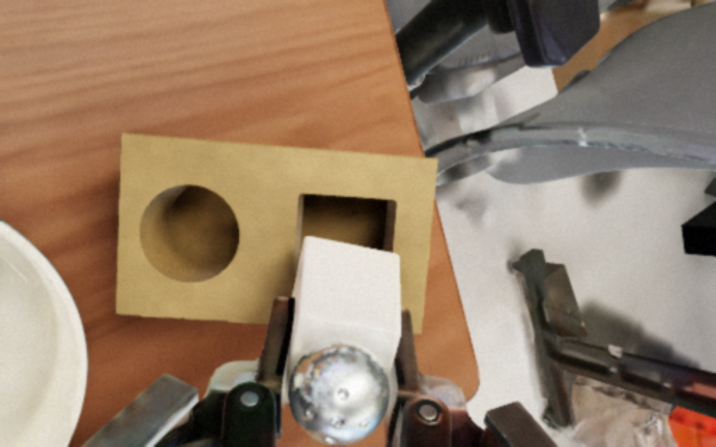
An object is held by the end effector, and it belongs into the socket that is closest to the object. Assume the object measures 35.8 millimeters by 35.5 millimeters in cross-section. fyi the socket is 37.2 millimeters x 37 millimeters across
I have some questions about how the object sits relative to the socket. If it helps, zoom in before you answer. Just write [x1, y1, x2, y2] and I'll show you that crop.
[210, 100, 540, 430]
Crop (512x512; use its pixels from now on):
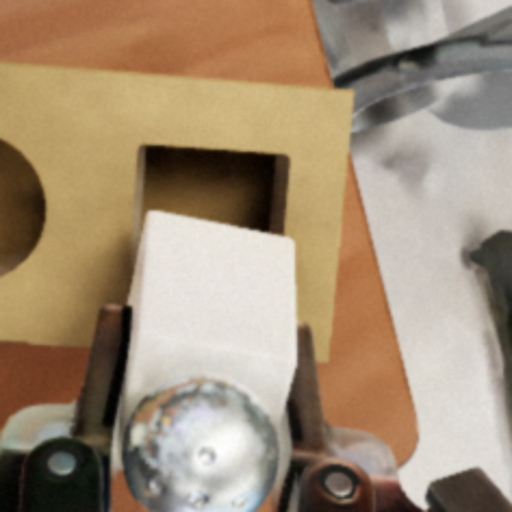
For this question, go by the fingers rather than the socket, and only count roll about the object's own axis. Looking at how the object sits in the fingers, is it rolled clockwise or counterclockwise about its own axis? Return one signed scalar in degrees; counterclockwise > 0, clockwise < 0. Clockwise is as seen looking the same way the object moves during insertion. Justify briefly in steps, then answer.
Across its leading end, its midline runs from (133, 276) to (277, 305)
Square in the fingers, that would run from (132, 284) to (278, 297)
So it's rolled about 7° clockwise
Final answer: -7
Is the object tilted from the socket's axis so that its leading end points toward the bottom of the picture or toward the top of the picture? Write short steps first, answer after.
Leading end at (205, 290)
50 mm back along its center line: (202, 398)
If it were straight, that would be at (208, 354)
The difference has a component of 45.2 px toward the bottom of the picture
At about 5.27 px/mm, that's 45.2 / 5.27 = 8.6 mm
Its back end leans asin(8.6 / 50) = 10° that way, so its leading end points toward the top of the picture
Final answer: Up
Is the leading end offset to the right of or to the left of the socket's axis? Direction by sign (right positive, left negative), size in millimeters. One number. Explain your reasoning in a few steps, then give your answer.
Leading end at (205, 290), socket at (208, 225)
Gap along the axis ≈ 3.5 mm
Pushed straight in, it lands at (205, 287)
Its miss has a component of 3.4 px left
Scale that way ≈ 4.09 px/mm
Offset = 3.4 / 4.09 = 0.8 mm
Final answer: -0.8
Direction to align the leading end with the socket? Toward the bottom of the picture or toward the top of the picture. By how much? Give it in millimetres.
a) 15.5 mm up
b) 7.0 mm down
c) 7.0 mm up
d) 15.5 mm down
a
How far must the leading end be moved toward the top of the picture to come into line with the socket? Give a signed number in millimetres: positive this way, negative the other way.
15.5
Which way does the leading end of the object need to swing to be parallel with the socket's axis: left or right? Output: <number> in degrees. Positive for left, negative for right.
1
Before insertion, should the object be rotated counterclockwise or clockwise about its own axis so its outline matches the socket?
Counterclockwise
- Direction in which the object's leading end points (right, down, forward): [-0.02, -0.28, 0.96]
